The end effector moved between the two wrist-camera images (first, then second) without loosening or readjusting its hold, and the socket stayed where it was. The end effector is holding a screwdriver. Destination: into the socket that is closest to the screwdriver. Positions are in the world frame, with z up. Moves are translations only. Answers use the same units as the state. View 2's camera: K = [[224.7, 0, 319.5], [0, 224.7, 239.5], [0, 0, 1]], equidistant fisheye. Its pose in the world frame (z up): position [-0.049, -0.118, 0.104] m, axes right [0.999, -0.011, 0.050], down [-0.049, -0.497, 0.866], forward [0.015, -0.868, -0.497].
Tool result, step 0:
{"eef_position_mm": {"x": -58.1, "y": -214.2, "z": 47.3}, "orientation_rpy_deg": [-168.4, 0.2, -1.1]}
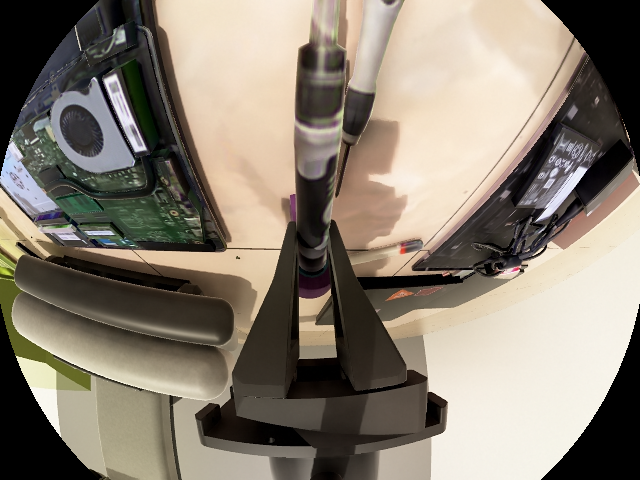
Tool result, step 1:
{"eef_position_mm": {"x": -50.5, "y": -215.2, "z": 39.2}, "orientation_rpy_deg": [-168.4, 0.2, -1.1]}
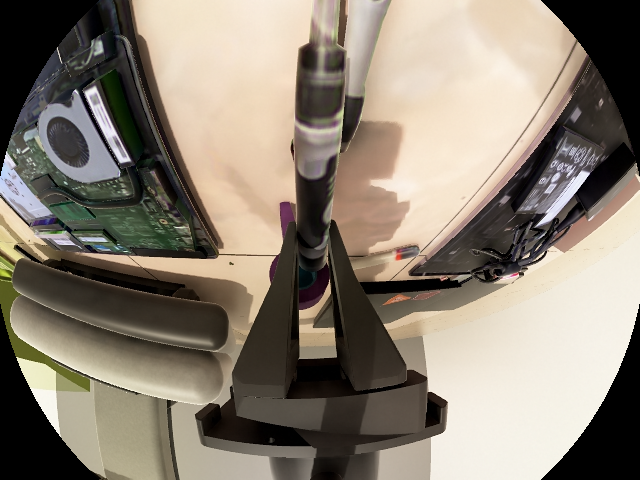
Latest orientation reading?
[-168.4, 0.2, -1.1]
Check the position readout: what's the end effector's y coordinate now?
-215.2 mm
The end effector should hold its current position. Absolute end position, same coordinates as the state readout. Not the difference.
{"x": -50.5, "y": -215.2, "z": 39.2}
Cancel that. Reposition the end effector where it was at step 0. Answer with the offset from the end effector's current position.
{"x": -7.6, "y": 1.0, "z": 8.1}
